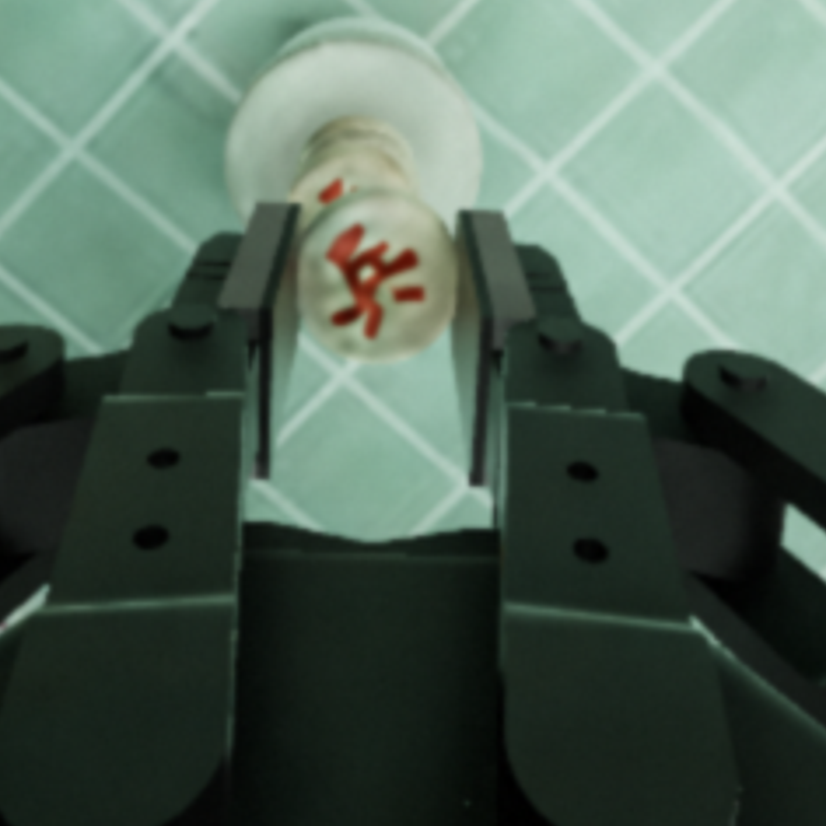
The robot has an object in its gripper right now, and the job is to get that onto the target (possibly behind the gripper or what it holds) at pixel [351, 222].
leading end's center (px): [377, 264]
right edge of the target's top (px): [418, 224]
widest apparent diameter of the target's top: 133 px
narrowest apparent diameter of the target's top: 126 px
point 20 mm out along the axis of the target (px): [348, 267]
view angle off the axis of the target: 21°
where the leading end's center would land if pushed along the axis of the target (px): [377, 197]
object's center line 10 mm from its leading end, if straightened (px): [377, 292]
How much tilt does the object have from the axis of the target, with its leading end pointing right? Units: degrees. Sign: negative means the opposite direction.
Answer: 0
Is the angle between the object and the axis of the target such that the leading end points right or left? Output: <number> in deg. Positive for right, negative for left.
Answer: 0
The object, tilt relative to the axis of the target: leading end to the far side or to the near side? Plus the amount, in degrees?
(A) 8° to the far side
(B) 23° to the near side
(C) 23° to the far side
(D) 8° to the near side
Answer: A
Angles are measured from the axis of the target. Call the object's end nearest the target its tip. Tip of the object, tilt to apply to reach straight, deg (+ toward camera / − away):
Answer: 8°
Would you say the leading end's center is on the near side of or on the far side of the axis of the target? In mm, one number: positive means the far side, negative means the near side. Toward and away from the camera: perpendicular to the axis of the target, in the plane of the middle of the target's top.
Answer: -5.0
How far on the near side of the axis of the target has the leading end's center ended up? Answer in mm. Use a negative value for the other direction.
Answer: 5.0
